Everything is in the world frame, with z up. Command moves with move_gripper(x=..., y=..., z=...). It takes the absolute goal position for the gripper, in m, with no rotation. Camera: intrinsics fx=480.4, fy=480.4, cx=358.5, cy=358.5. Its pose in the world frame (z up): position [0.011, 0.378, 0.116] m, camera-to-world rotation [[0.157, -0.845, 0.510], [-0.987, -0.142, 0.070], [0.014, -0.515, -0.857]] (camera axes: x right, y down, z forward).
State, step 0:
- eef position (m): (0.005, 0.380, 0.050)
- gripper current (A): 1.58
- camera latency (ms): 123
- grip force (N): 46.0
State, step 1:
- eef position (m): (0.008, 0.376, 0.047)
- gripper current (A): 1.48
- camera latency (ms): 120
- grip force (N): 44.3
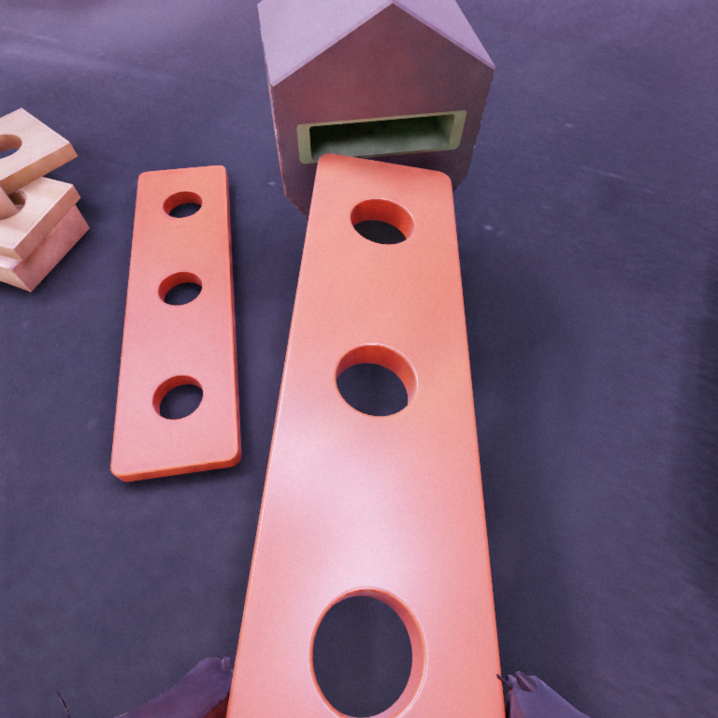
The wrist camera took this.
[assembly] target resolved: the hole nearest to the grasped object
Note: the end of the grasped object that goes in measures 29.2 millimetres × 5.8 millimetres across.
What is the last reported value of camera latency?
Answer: 120 ms
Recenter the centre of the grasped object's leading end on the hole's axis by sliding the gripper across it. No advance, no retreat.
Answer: move_gripper(x=0.008, y=0.375, z=0.052)
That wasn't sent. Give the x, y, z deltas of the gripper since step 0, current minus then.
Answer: (0.003, -0.004, -0.003)
